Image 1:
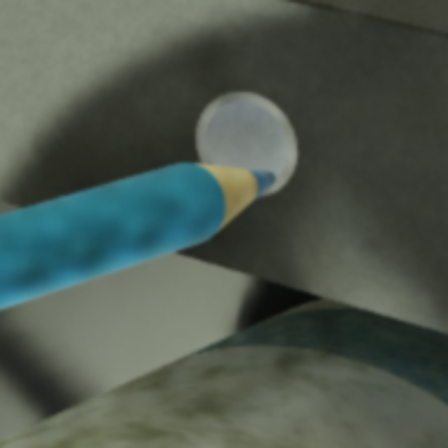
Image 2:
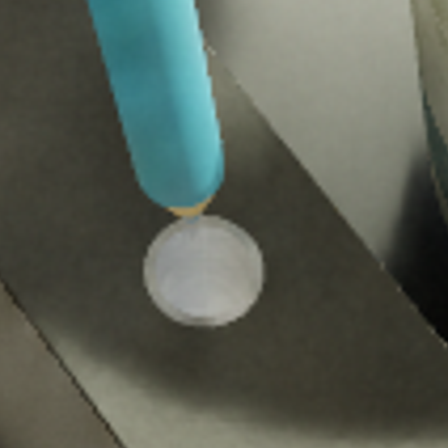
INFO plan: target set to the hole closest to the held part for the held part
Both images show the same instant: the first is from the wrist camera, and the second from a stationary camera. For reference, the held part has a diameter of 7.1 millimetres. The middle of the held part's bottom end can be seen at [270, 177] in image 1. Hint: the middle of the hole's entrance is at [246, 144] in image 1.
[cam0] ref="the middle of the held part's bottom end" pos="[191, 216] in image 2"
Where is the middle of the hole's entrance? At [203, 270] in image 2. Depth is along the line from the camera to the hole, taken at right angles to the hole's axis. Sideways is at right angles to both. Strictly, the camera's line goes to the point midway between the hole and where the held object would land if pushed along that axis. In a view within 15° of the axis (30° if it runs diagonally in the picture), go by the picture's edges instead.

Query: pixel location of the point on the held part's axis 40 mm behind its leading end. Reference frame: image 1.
[26, 253]
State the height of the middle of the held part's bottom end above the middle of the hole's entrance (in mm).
2.4 mm
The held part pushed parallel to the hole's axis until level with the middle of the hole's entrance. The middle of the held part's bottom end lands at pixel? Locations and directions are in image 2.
[191, 227]
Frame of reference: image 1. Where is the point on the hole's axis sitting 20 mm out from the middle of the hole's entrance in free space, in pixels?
[140, 209]
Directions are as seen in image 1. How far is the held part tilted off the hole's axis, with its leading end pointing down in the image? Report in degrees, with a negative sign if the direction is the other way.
8
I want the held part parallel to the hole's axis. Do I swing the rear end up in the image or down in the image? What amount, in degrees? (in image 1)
down, 8 degrees
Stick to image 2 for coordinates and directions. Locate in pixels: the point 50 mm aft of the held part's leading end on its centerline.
[145, 19]
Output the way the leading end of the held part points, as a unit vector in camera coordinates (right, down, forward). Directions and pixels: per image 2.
[0.16, 0.35, 0.93]
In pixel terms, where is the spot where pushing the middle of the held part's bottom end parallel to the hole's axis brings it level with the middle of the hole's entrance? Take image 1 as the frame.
[282, 170]
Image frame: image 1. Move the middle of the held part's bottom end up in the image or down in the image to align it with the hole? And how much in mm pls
up, 3.7 mm
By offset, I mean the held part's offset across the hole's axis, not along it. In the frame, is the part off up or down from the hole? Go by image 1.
down
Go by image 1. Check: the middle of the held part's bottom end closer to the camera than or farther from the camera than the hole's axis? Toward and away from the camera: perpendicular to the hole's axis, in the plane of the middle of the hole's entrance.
closer
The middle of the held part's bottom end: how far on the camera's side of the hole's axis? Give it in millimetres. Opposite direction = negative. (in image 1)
1.7
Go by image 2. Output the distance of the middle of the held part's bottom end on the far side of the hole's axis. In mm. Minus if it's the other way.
3.9
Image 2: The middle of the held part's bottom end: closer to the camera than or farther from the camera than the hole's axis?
farther
